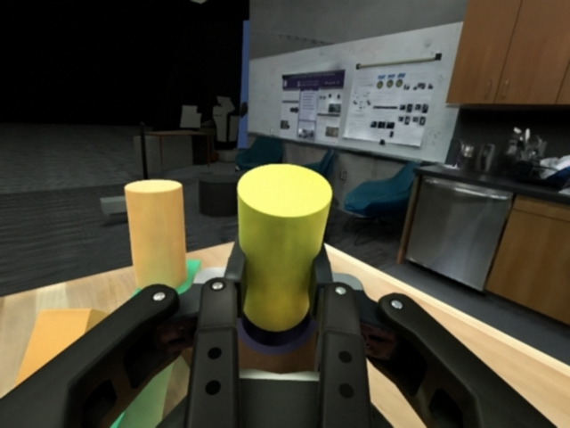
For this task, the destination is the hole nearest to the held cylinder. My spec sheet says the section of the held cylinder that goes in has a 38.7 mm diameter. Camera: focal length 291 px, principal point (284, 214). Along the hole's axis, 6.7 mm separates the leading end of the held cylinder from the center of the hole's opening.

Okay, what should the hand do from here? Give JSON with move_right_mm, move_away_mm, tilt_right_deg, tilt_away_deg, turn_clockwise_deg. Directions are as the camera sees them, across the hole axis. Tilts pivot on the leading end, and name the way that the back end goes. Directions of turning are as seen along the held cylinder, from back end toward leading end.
{"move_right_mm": -0.8, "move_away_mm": -2.4, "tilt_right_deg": -8, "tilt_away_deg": 1, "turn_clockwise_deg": 0}

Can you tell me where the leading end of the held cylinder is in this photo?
(276, 299)

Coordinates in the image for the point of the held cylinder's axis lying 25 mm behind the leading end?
(278, 270)

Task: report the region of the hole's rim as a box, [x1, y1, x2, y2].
[240, 280, 312, 346]

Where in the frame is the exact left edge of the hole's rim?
(239, 316)

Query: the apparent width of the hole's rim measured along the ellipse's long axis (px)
72 px

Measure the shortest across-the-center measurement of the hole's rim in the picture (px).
65 px

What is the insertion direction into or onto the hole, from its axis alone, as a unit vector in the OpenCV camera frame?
[0.07, 0.77, 0.63]

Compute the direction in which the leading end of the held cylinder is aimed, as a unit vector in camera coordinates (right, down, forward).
[-0.07, 0.78, 0.62]

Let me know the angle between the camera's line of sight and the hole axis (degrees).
33°

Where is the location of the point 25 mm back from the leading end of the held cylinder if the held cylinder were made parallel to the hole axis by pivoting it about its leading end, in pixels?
(271, 270)

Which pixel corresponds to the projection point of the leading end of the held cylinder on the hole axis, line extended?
(275, 303)

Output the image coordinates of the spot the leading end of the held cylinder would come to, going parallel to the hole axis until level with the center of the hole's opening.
(277, 306)
